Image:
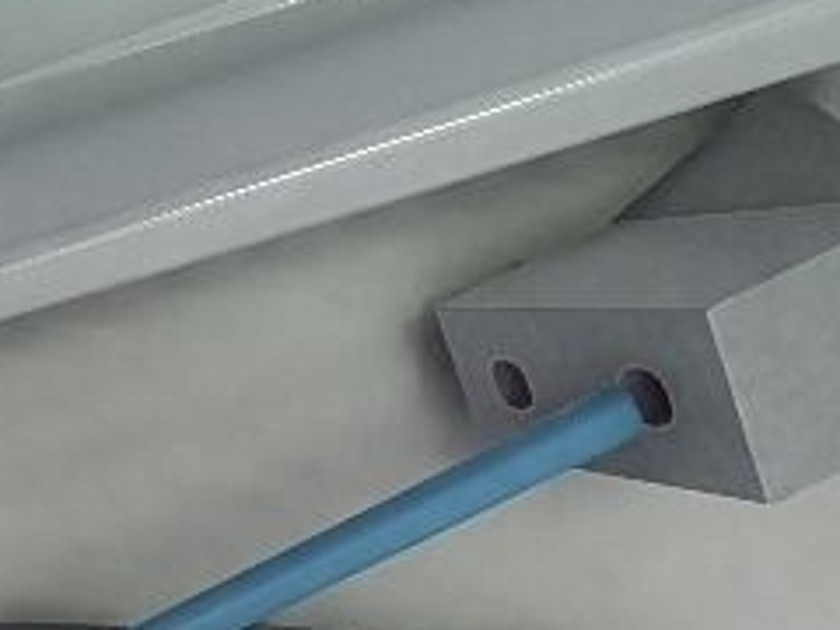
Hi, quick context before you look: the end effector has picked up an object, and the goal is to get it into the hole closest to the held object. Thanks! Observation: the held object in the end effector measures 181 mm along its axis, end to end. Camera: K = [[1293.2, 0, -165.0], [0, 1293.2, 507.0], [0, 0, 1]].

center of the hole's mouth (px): [646, 397]
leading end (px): [625, 409]
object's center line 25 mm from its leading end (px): [465, 489]
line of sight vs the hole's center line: 58°
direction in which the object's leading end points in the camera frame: [0.90, -0.44, 0.03]
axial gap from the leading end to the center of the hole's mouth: 4.6 mm
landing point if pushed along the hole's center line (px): [654, 395]
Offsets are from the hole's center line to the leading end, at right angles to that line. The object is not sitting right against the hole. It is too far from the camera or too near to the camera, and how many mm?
Too near to the camera, by 1.9 mm.
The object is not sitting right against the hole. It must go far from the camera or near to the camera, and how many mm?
Far from the camera, by 1.9 mm.
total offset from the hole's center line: 1.9 mm
